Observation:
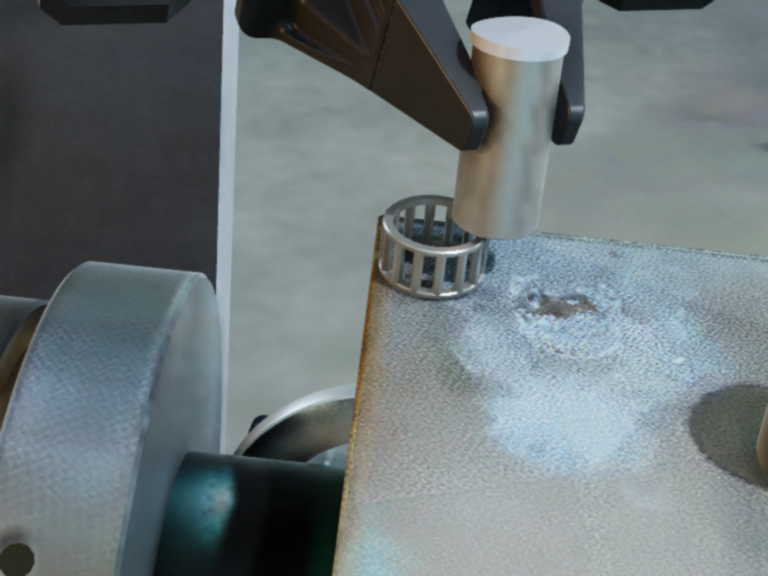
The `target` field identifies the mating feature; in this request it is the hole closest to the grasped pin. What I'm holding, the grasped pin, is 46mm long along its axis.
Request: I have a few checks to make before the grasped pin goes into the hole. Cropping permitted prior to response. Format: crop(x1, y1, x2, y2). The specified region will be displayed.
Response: crop(310, 0, 620, 310)
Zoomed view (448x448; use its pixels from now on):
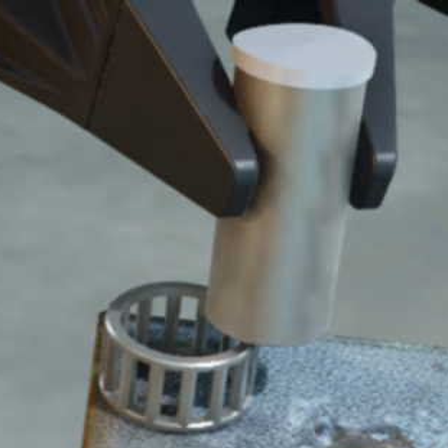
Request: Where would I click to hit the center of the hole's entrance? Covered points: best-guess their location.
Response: (183, 321)
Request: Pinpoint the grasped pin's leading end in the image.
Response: (266, 320)
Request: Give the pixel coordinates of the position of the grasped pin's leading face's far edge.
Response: (269, 294)
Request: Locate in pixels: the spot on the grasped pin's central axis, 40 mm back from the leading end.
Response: (299, 82)
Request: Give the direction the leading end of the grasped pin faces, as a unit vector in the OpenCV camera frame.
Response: [-0.09, 0.87, 0.48]
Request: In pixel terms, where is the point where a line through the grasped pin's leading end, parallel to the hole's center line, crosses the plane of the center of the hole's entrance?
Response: (265, 326)
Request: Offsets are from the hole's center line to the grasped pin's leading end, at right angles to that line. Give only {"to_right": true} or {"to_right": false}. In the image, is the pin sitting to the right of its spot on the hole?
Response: {"to_right": true}
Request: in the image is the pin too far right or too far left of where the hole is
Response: too far right
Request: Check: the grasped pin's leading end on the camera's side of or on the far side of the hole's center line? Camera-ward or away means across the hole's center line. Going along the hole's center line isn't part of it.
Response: Far side
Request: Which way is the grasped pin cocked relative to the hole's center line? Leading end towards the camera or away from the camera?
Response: Towards
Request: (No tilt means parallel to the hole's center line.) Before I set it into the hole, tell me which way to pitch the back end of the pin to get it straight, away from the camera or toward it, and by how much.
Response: Toward the camera by 6°
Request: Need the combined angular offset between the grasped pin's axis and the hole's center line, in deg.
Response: 6°
